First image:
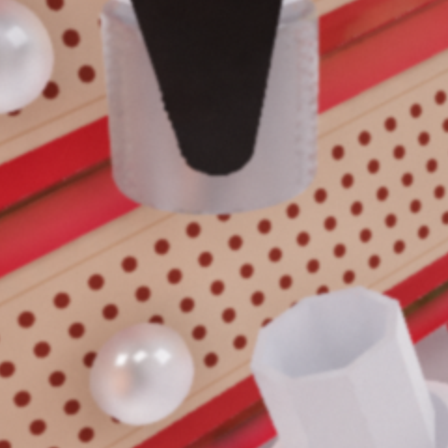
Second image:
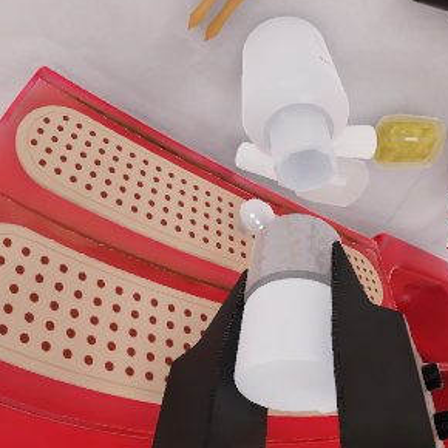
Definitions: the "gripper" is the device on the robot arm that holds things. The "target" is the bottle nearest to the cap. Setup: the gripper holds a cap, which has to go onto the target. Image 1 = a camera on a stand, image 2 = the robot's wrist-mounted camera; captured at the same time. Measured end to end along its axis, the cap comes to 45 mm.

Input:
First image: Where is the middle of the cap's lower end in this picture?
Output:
(217, 176)
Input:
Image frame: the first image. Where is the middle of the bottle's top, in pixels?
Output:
(325, 333)
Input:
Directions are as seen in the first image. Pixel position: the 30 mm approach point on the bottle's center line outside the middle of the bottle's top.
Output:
(247, 122)
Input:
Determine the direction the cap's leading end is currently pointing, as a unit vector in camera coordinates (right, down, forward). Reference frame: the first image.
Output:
[-0.03, 0.93, 0.38]
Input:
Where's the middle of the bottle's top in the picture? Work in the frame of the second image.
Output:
(306, 169)
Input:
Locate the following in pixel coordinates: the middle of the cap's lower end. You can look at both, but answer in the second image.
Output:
(297, 247)
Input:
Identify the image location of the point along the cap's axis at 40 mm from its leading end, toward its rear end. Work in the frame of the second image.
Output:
(294, 370)
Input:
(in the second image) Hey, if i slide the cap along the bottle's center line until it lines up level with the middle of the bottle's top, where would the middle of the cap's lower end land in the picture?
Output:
(289, 192)
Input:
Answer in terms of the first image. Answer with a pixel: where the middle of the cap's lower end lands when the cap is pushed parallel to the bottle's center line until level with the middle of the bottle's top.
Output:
(271, 314)
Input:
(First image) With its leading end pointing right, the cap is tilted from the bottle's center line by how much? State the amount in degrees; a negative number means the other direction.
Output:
-18
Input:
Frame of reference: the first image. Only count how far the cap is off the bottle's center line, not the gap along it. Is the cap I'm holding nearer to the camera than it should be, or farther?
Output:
It's farther than it should be.
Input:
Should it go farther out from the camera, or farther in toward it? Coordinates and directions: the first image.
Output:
Farther in toward the camera, 9 mm.
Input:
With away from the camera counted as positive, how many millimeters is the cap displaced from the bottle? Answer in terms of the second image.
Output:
9 mm
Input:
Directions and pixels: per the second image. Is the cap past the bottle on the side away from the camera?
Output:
Yes
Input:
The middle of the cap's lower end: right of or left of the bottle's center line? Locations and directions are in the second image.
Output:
left
